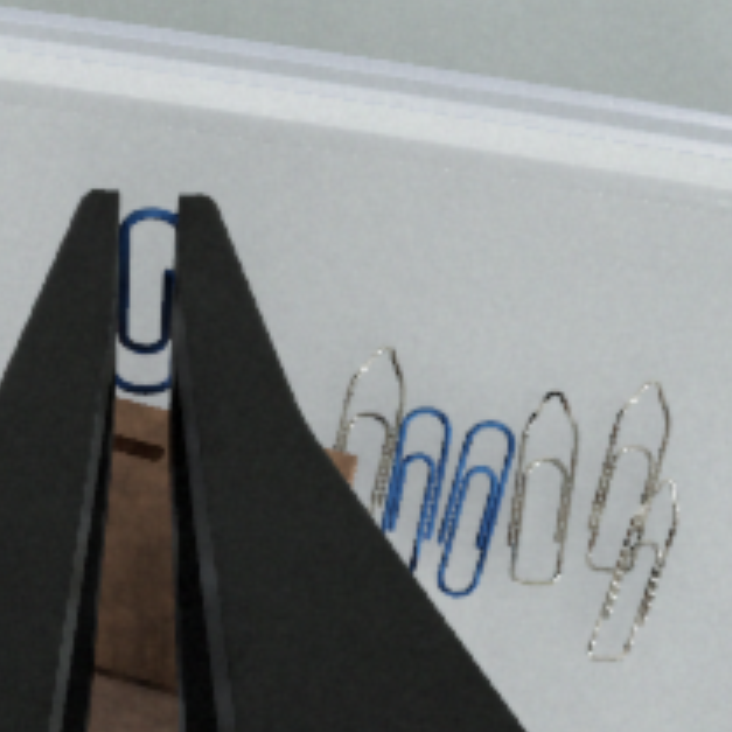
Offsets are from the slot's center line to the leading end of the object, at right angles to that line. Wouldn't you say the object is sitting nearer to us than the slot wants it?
Yes

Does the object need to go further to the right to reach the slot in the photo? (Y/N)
N

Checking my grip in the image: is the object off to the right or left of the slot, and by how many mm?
Right, 1.6 mm

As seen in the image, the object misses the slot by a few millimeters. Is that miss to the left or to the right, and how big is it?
To the right, 1.6 mm

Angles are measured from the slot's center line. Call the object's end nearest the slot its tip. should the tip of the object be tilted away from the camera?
no

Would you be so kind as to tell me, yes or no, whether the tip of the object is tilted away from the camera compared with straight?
Yes

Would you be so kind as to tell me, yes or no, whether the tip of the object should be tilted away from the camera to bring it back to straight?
No

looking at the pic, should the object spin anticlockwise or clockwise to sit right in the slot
clockwise
